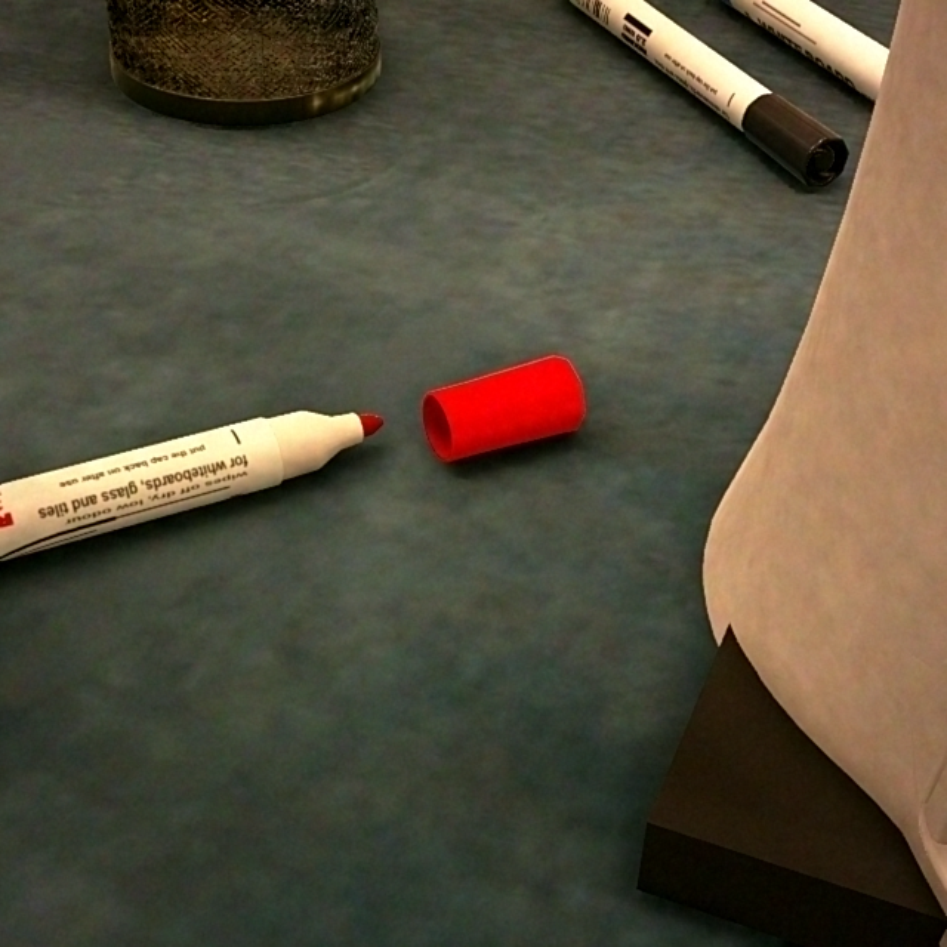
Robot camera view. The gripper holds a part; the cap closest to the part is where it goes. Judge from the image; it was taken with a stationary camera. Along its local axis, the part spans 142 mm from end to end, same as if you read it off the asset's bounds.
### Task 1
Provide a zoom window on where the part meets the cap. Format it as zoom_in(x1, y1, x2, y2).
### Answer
zoom_in(270, 280, 510, 520)
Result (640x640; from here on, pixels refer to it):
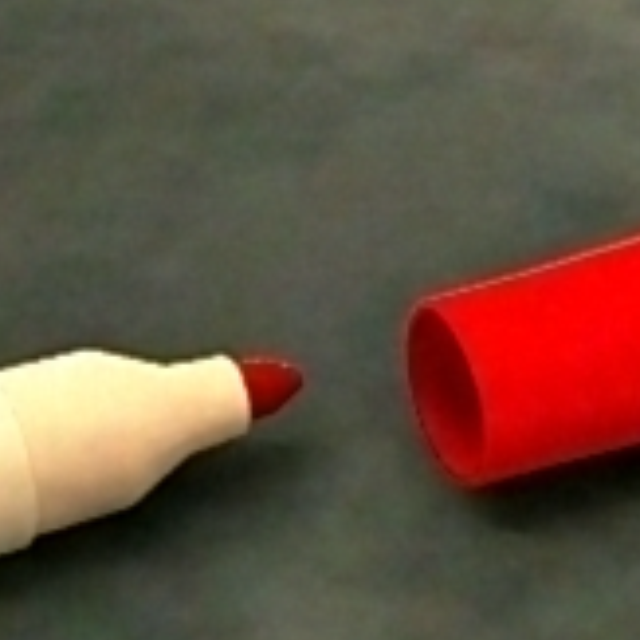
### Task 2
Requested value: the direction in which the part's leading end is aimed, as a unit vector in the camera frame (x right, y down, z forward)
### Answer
[0.88, -0.25, 0.41]
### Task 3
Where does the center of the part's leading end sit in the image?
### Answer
(299, 377)
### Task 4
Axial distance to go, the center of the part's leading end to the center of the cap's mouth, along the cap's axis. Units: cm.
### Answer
0.85 cm
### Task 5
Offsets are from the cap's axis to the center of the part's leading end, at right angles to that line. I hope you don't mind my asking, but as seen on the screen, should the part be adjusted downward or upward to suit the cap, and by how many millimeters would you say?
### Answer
Downward, 4.4 mm
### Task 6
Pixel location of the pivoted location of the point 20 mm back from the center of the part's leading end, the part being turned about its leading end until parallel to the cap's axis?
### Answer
(70, 439)
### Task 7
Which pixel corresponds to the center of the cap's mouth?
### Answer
(445, 394)
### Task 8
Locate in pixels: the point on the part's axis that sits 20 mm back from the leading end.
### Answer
(73, 438)
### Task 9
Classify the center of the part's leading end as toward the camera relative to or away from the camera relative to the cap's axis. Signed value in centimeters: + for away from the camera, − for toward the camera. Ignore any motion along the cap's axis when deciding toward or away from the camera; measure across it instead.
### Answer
0.87
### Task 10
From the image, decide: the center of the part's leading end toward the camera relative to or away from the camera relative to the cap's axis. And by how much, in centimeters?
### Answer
away, 0.87 cm
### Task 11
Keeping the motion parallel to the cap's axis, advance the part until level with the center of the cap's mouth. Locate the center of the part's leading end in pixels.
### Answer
(393, 352)
